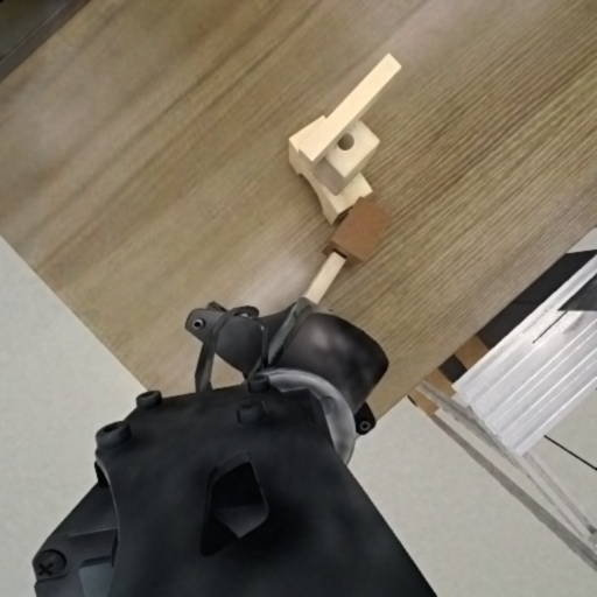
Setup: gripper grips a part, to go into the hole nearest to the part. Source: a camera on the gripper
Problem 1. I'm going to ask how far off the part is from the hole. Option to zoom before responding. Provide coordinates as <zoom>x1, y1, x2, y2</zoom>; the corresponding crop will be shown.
<zoom>300, 210, 420, 330</zoom>
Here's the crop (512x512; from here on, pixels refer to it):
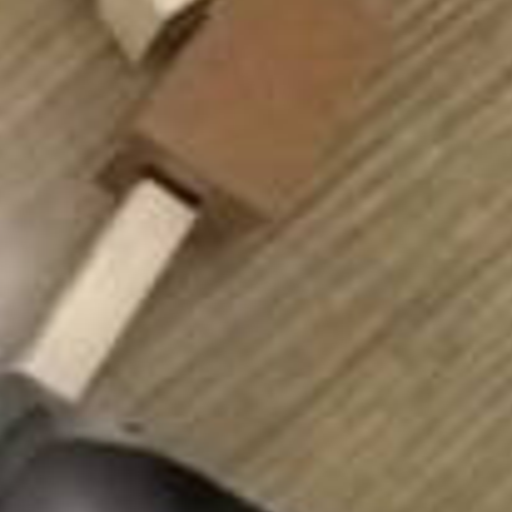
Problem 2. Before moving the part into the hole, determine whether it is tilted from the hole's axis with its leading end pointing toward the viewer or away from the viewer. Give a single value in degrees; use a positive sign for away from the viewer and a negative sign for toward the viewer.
1.7
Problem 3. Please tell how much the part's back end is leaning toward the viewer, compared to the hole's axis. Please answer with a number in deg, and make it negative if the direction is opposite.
1.7
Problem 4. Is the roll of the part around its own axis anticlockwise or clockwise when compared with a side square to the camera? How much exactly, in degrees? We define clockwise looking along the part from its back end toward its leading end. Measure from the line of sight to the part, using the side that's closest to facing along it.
Can't tell exactly from this view: probably between 31.0° clockwise and 7.0° anticlockwise. I'd look again from closer, or from another side.
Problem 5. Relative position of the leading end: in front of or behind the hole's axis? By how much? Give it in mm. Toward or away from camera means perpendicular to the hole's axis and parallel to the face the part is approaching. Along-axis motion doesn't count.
Can't tell exactly from this view: somewhere between 3.0 mm in front and 12.0 mm behind. A closer look or another angle would help.
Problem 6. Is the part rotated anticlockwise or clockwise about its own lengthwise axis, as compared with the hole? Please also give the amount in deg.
Unclear from this view: somewhere between 20.0° clockwise and 17.0° anticlockwise. A closer look or another angle would help.
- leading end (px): [164, 199]
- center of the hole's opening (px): [170, 187]
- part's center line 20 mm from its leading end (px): [99, 299]
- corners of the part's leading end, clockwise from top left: [132, 186], [147, 178], [198, 213], [180, 219]
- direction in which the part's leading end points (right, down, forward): [0.55, -0.84, 0.01]
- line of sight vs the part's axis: 76.2°
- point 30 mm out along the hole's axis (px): [70, 341]
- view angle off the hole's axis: 77.1°
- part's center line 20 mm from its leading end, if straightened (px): [99, 300]
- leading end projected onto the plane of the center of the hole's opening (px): [169, 192]
